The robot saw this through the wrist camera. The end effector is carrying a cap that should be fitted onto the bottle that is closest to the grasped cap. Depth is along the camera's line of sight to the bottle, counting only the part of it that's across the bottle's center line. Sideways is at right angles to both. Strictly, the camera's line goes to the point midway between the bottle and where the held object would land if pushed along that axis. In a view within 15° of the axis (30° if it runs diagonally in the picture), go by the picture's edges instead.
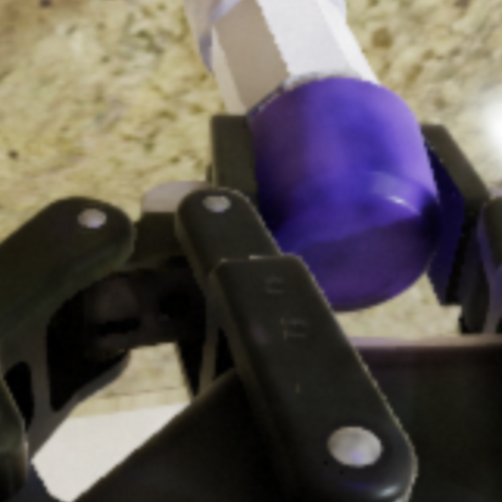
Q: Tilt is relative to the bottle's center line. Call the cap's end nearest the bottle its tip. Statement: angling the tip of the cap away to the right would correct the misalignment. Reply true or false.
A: false

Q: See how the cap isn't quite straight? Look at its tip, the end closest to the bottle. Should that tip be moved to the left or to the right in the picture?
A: Left

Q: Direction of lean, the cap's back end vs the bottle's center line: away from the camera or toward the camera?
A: toward

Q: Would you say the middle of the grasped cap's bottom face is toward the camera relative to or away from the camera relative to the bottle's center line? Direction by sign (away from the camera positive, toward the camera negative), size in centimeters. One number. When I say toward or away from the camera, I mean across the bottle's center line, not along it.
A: 0.07
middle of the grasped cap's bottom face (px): (330, 144)
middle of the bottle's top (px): (312, 122)
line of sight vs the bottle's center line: 52 degrees
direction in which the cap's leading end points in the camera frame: [0.01, -0.58, 0.81]
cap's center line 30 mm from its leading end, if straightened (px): (383, 266)
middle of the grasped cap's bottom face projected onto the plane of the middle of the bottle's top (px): (319, 121)
